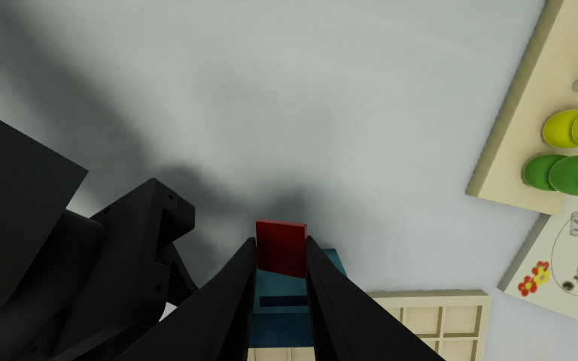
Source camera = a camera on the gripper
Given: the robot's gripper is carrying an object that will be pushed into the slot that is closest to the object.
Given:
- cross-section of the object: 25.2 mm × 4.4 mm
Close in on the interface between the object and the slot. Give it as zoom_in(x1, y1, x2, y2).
zoom_in(230, 210, 350, 330)
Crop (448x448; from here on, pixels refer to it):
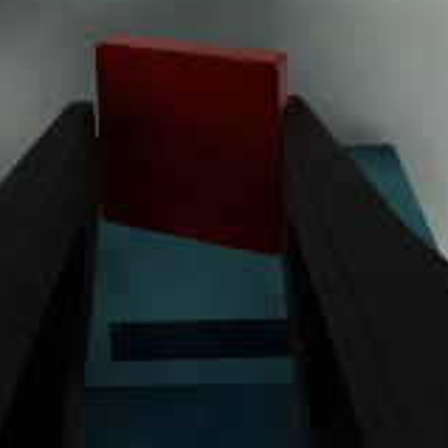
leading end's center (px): (192, 232)
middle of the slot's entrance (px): (209, 338)
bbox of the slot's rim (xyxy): [100, 317, 316, 361]
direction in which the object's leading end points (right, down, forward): [0.02, 0.99, 0.13]
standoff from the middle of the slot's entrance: 16 mm
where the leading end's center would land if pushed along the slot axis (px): (197, 341)
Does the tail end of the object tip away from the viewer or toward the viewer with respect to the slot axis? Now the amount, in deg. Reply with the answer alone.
2 degrees away
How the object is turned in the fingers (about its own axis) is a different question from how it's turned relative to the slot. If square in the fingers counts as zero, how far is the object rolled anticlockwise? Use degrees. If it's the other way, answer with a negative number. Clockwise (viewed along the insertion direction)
-23
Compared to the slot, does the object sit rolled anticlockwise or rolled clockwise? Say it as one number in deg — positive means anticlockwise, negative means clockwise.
-21
